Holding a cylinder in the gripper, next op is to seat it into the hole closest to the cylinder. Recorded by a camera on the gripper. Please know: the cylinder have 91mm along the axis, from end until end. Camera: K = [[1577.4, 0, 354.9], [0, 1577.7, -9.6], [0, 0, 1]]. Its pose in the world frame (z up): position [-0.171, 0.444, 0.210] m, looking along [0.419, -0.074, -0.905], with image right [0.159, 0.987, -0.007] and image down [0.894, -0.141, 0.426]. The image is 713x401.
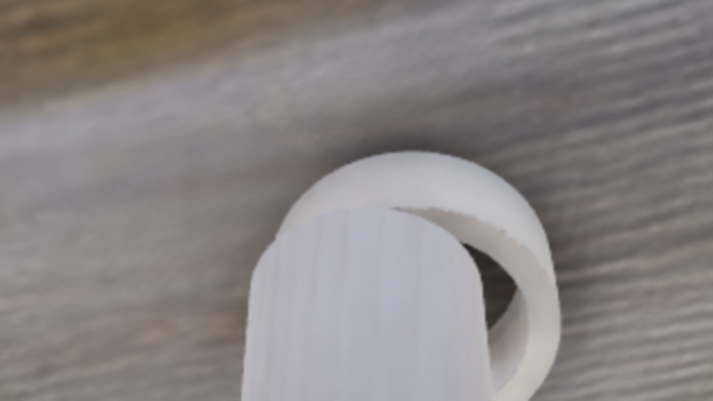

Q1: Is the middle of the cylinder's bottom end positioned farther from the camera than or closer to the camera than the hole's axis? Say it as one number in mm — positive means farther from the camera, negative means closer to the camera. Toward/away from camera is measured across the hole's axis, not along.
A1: -14
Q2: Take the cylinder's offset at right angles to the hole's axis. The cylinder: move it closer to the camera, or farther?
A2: Farther
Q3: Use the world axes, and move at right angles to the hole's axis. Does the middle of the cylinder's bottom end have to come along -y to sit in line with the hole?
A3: No
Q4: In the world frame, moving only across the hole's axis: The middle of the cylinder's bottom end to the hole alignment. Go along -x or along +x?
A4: +x
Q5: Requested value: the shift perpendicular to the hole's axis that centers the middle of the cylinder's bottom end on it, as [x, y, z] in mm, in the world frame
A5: [14.9, 4.3, 0.0]
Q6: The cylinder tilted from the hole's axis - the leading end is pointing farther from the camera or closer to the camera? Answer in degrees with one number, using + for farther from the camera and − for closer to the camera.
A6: -7
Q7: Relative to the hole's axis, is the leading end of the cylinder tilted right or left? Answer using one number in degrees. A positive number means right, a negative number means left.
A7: 0
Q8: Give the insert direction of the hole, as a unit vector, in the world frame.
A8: [0.00, 0.00, -1.00]
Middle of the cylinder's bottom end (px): (366, 296)
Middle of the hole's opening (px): (412, 331)
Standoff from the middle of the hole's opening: 11 mm
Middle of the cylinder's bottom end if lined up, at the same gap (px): (414, 382)
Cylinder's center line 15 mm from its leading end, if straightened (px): (366, 370)
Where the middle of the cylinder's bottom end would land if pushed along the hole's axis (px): (366, 248)
